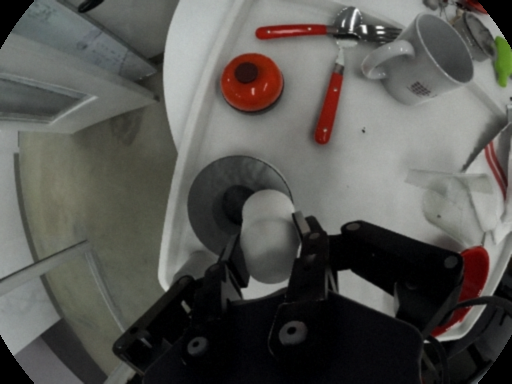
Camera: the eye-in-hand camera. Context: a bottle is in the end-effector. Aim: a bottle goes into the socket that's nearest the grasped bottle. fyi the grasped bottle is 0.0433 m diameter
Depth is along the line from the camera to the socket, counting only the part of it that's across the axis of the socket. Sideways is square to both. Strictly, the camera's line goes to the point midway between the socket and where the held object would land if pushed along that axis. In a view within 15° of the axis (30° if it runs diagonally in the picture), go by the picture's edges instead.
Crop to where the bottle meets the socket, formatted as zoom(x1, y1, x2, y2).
zoom(180, 140, 350, 310)
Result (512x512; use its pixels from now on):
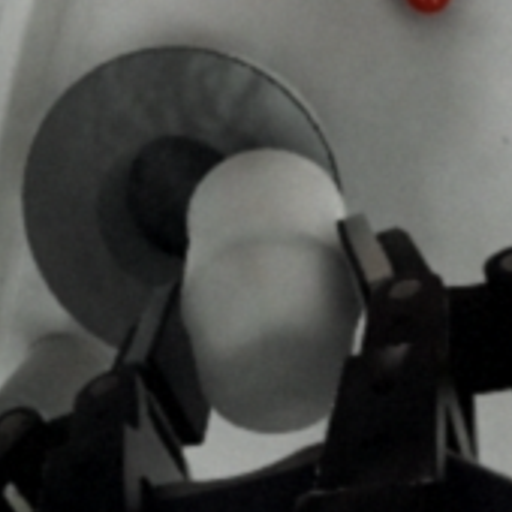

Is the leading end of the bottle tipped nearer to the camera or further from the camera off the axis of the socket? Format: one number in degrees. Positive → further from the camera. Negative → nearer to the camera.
-7

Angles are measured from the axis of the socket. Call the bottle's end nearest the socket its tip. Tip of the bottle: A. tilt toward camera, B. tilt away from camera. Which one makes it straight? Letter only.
B

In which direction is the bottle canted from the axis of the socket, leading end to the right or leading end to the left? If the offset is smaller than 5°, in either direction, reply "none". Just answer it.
left

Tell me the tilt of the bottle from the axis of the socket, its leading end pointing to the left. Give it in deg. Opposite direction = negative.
10

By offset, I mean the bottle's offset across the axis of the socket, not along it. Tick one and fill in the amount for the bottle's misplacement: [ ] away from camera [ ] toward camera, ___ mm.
Toward camera, 13.9 mm

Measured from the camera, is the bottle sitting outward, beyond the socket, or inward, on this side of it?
Inward
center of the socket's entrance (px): (173, 216)
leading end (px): (266, 222)
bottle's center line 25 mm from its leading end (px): (269, 266)
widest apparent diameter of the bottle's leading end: 156 px
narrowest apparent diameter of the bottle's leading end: 141 px
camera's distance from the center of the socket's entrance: 17.7 cm

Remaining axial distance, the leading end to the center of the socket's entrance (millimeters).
Can't tell exactly from this far: roughly 0 to 10 mm. A closer look would help.
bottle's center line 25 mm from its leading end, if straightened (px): (259, 248)
